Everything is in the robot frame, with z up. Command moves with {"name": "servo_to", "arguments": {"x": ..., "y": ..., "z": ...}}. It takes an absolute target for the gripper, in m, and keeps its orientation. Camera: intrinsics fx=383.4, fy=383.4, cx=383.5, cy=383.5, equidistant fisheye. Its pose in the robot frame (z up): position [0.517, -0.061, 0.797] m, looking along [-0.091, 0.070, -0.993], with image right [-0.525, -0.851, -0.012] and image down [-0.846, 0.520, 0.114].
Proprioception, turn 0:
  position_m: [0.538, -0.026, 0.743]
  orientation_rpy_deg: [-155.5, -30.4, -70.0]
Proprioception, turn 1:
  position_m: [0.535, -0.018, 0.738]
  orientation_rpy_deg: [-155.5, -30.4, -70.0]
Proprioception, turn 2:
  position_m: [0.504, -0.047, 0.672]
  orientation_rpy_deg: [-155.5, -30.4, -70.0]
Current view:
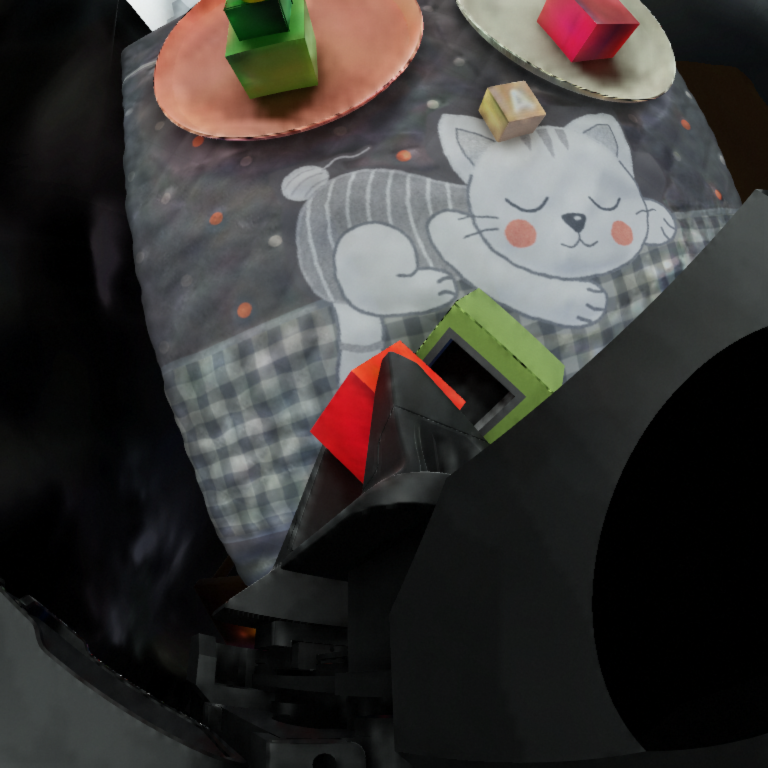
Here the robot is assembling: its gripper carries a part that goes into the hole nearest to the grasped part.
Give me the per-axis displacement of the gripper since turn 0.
[-0.034, -0.021, -0.071]
